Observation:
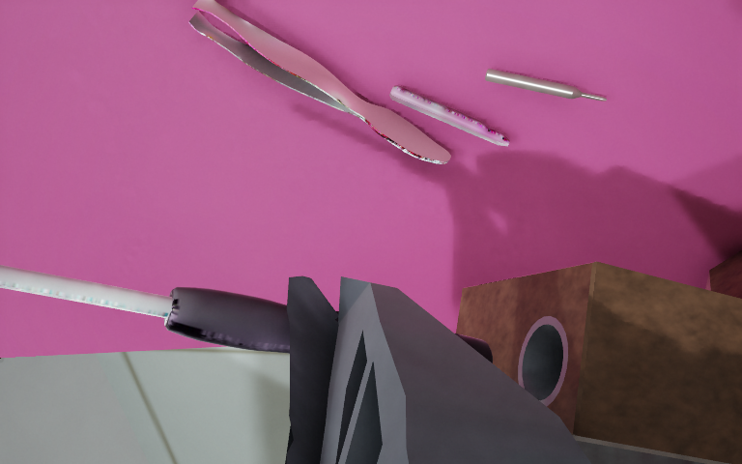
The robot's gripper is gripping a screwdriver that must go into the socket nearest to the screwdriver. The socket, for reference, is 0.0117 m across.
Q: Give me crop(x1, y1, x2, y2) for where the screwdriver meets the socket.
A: crop(420, 250, 620, 450)
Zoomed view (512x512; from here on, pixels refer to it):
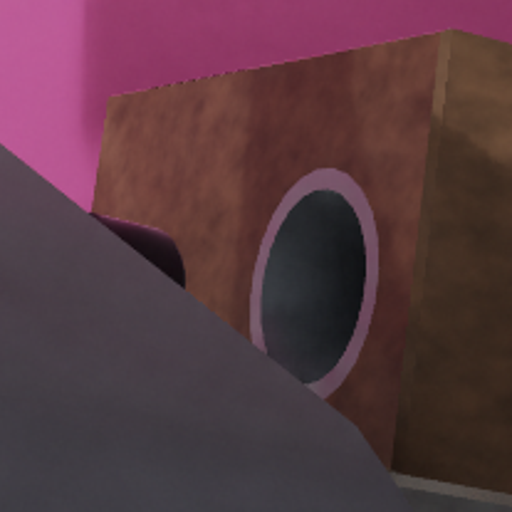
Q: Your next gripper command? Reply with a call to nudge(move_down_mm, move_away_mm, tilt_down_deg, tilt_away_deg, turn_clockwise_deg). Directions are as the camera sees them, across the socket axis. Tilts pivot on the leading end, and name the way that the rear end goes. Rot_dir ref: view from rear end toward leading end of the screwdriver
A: nudge(-2.1, 0.2, -1, 7, 0)
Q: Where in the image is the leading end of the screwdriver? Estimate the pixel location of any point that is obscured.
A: [155, 290]
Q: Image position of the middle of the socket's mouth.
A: [311, 286]
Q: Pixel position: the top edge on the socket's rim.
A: [328, 187]
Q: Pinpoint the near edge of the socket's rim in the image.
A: [364, 296]
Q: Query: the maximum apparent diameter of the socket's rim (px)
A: 197
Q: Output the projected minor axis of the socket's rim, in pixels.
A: 102
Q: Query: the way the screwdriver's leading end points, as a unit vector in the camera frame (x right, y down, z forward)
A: [0.89, 0.22, 0.41]
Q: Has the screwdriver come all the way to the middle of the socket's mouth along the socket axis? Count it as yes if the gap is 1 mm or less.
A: No
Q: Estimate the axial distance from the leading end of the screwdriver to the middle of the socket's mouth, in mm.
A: 10.2
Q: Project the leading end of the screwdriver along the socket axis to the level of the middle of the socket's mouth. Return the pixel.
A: [307, 321]
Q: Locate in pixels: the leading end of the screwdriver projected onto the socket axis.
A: [160, 254]
